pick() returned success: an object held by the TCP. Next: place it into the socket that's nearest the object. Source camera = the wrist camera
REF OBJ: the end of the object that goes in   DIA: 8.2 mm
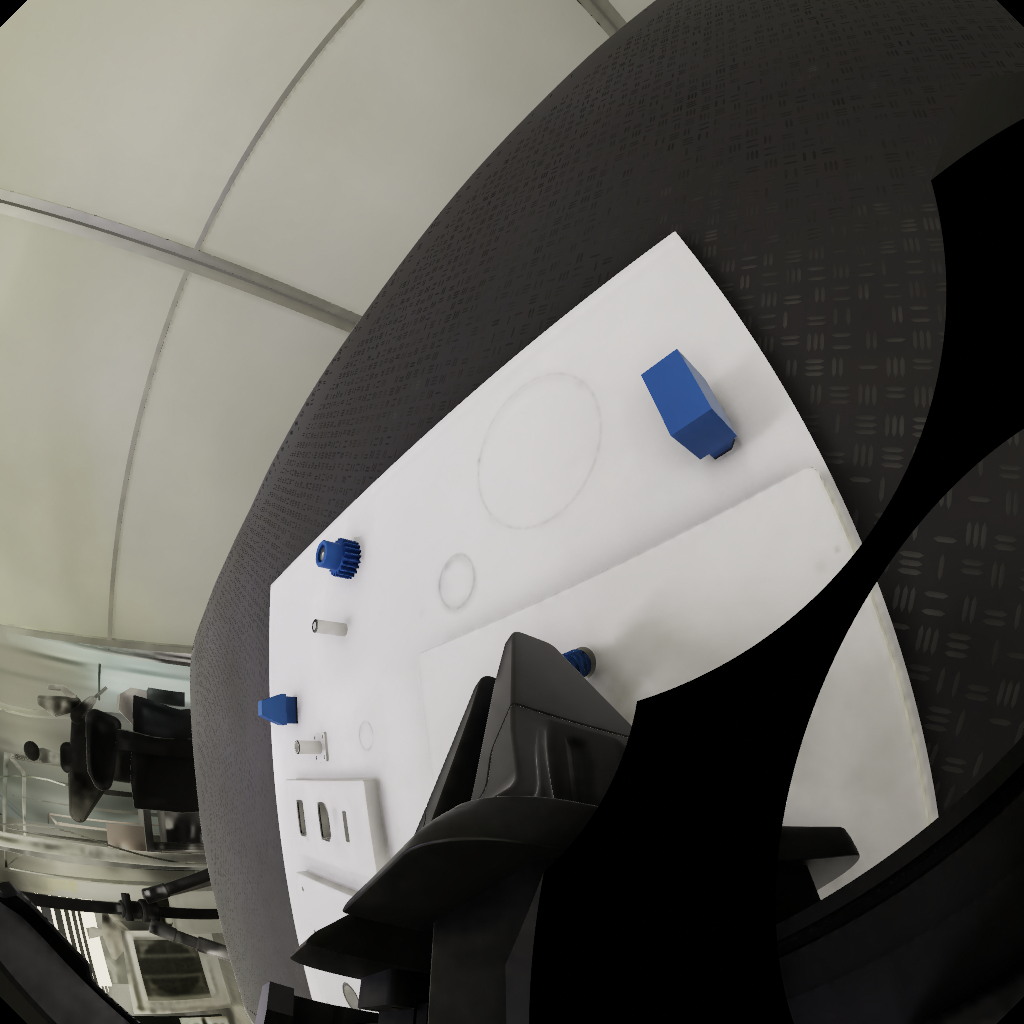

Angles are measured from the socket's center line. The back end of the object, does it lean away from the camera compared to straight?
No
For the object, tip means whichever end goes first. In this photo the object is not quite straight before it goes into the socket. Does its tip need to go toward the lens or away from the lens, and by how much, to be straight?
Toward the lens, 7°
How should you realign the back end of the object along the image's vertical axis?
Tilt it up
